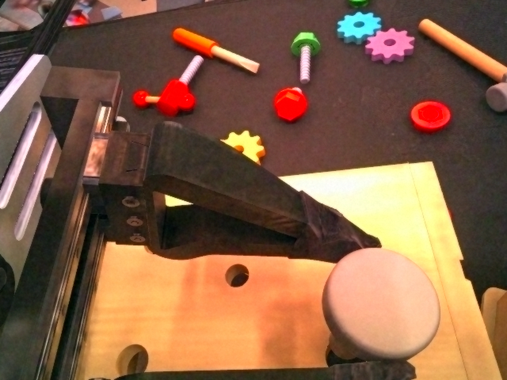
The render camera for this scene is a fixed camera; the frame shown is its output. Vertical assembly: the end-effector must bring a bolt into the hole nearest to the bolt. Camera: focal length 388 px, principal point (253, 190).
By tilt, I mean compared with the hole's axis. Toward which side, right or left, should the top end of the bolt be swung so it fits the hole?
left
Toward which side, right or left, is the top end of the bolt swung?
right
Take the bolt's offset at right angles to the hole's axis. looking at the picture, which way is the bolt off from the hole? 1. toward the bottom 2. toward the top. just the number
2
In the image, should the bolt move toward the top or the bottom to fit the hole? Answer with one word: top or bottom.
bottom
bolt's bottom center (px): (345, 342)
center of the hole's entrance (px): (345, 357)
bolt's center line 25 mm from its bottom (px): (359, 325)
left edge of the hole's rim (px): (325, 358)
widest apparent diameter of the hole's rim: 44 px
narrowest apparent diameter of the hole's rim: 39 px
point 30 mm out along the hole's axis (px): (345, 338)
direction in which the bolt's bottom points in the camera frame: [-0.01, 0.56, 0.83]
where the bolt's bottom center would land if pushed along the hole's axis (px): (345, 343)
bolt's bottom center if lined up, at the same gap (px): (345, 356)
